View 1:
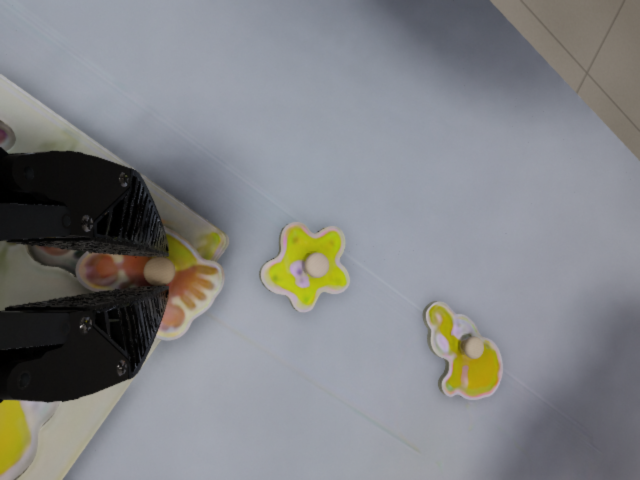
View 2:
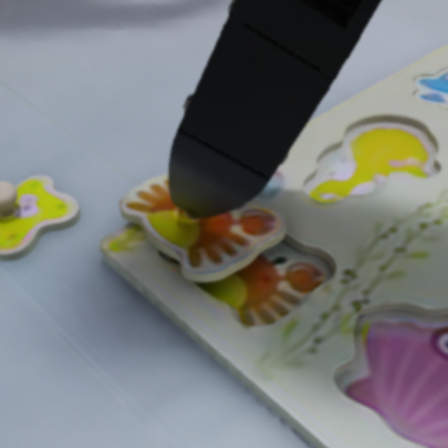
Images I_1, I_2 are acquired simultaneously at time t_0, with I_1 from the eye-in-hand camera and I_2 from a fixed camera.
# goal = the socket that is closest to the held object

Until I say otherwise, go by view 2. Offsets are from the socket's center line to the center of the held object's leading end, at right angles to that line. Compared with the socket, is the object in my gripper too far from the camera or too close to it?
It's too far from the camera.
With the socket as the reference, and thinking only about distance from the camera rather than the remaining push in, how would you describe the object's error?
Further from the camera than the target
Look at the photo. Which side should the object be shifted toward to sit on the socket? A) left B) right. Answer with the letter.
B
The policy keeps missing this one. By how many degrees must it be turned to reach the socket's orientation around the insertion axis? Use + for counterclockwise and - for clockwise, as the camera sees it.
2°
